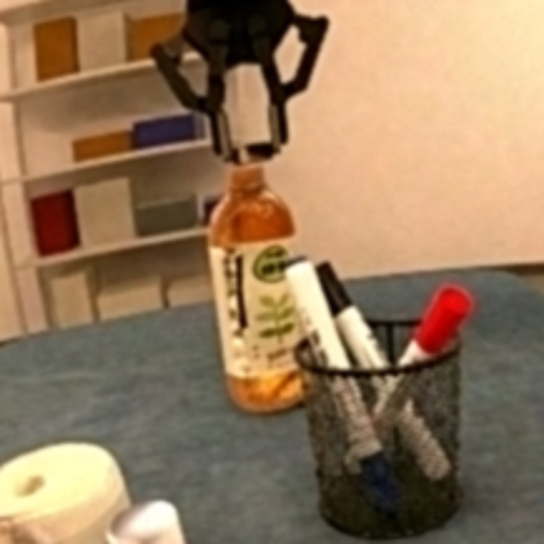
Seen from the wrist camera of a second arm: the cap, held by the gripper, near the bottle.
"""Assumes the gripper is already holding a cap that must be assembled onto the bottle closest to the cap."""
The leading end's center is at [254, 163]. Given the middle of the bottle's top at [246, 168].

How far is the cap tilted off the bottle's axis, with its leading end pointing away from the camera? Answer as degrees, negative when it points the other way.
-6
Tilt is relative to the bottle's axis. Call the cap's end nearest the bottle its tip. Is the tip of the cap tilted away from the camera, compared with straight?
No
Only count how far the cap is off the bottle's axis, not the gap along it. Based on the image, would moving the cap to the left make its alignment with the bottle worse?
No
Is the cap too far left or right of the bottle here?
right
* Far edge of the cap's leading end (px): [254, 164]
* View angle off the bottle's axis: 87 degrees
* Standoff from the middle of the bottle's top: 2.4 mm
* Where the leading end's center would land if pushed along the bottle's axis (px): [254, 166]
